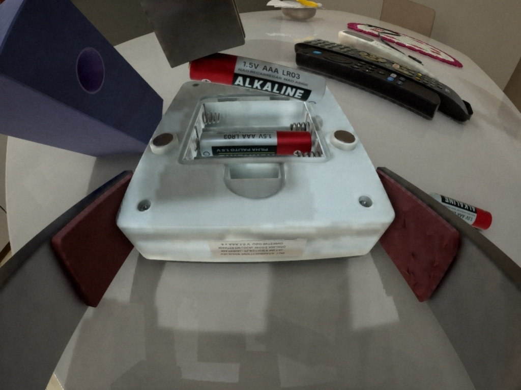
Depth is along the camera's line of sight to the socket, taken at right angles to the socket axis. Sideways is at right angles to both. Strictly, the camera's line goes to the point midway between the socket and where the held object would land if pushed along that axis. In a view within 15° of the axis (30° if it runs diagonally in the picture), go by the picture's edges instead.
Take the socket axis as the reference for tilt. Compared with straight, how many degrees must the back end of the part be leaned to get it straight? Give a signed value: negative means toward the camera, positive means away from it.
-4°
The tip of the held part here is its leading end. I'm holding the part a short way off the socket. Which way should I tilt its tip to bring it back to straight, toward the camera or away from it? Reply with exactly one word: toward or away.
away
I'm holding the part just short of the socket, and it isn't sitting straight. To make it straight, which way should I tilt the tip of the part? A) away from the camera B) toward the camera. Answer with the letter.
A
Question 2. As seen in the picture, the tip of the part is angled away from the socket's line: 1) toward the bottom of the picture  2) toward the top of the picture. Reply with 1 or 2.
2
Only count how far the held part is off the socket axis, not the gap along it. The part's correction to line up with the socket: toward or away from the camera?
Toward
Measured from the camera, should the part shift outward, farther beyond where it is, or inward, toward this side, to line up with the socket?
Inward
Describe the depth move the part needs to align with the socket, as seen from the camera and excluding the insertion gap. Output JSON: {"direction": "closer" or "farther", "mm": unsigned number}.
{"direction": "closer", "mm": 6.7}
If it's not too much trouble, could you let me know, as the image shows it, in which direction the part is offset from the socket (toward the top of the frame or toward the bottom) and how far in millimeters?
Toward the bottom of the frame, 5.0 mm
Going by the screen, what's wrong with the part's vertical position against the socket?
It's low
